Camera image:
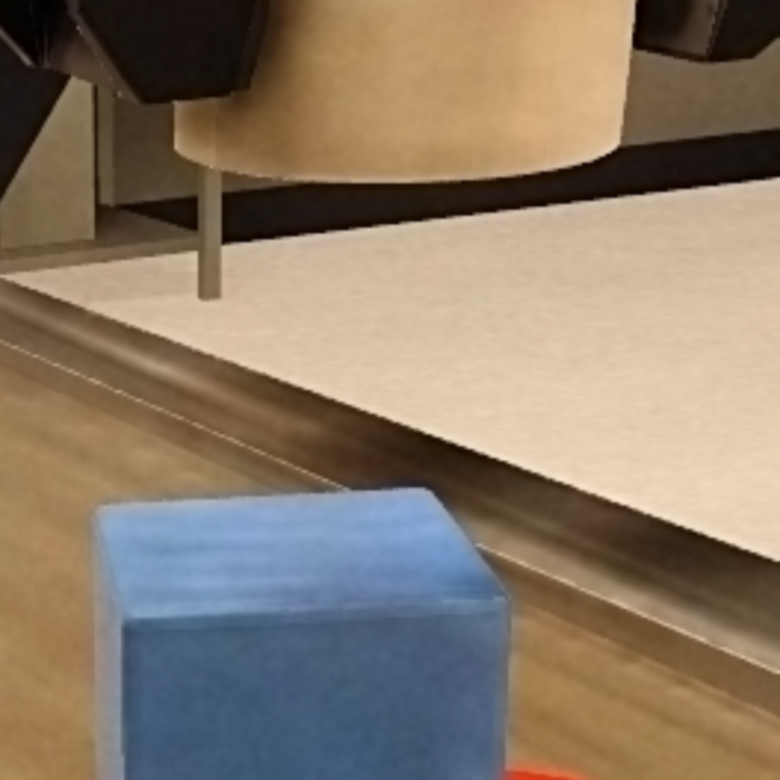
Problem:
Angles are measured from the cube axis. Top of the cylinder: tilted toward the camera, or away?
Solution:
Toward
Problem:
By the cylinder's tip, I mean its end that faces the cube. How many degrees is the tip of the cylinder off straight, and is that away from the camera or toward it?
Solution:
2°, away from the camera
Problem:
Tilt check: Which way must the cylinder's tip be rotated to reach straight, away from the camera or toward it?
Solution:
The tip must be rotated 2° toward the camera.
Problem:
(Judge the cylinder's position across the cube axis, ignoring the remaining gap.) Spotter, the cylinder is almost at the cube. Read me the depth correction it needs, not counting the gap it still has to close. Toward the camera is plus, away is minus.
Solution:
-11.3 mm
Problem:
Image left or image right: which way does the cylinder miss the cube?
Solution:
Image right
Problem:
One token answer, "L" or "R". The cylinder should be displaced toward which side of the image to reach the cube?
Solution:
L
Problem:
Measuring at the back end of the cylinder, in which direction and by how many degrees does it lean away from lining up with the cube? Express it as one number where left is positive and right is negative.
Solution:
-2°
